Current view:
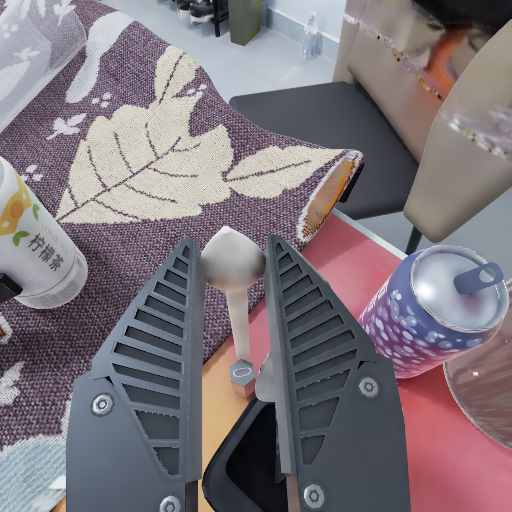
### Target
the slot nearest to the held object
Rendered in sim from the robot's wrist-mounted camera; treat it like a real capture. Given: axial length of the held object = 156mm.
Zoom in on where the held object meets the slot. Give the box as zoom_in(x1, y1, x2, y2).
zoom_in(170, 320, 270, 420)
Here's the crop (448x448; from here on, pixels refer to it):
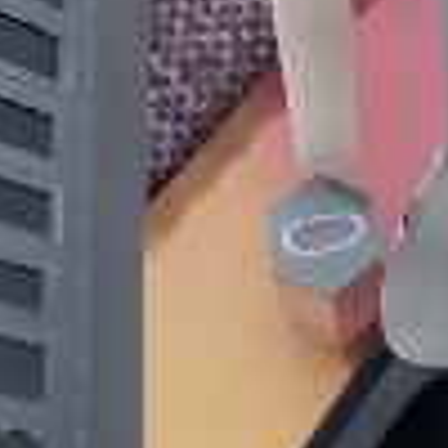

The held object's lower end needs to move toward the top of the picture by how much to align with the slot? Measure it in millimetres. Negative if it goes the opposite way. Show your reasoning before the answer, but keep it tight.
Lower end at (329, 163), slot at (323, 233)
Gap along the axis ≈ 3.8 mm
Pushed straight in, it lands at (329, 169)
Its miss has a component of 64.7 px toward the top of the picture
Scale that way ≈ 6.86 px/mm
Offset = 64.7 / 6.86 = 9.4 mm
=> -9.4

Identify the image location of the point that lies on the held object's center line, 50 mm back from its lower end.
(317, 66)
